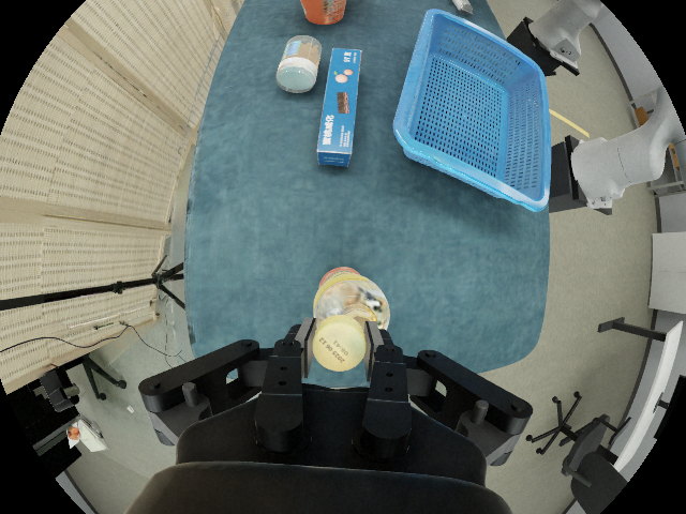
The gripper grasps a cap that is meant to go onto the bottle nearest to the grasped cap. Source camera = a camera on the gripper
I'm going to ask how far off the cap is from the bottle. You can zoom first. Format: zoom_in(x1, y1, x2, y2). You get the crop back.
zoom_in(280, 270, 430, 420)
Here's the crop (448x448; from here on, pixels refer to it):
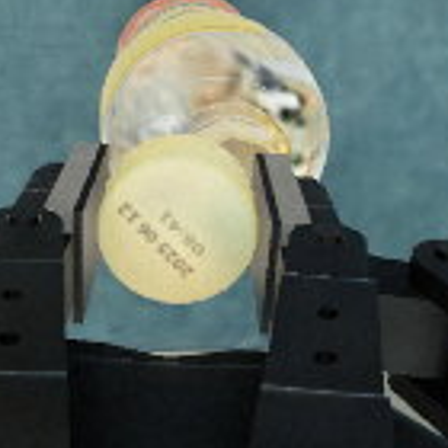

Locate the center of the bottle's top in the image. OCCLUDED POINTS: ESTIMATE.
(235, 184)

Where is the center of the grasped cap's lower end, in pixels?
(178, 205)

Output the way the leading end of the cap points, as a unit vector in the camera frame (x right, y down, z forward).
[0.01, 0.00, 1.00]

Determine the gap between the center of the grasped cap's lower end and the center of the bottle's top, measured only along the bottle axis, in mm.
15.9

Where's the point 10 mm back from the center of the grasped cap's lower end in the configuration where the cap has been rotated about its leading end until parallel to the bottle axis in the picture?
(181, 222)

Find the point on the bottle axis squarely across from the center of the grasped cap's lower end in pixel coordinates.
(243, 207)

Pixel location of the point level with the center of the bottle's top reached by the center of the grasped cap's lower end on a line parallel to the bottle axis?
(176, 182)

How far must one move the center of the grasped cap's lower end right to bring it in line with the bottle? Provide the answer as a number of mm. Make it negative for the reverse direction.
12.8

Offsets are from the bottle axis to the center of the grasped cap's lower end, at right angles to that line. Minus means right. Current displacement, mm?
12.8 mm

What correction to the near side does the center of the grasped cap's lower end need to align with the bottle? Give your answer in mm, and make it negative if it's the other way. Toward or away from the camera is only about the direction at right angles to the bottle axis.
-3.8

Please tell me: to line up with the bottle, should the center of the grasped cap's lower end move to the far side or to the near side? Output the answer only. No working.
Far side

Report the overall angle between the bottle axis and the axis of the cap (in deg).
3.7
